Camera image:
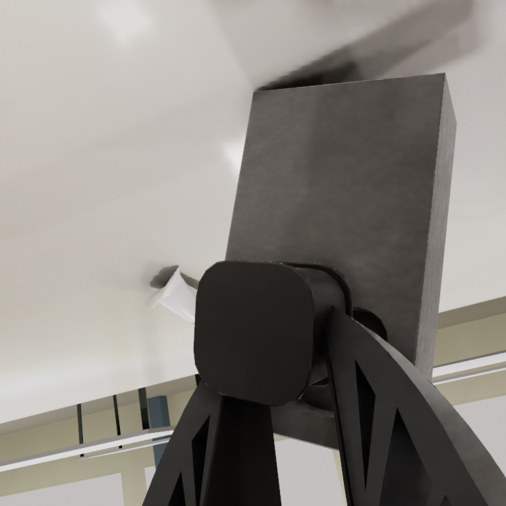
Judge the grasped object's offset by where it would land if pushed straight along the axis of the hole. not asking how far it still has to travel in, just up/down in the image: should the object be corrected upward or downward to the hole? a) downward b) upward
a

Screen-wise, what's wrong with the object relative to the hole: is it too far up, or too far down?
It's too far up on the screen.

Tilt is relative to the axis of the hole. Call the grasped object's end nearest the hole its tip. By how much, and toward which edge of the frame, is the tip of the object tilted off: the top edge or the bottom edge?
11.2° toward the top edge

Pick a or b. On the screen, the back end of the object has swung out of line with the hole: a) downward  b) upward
a

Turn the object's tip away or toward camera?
away

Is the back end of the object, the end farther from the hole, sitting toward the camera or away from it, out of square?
Away from it
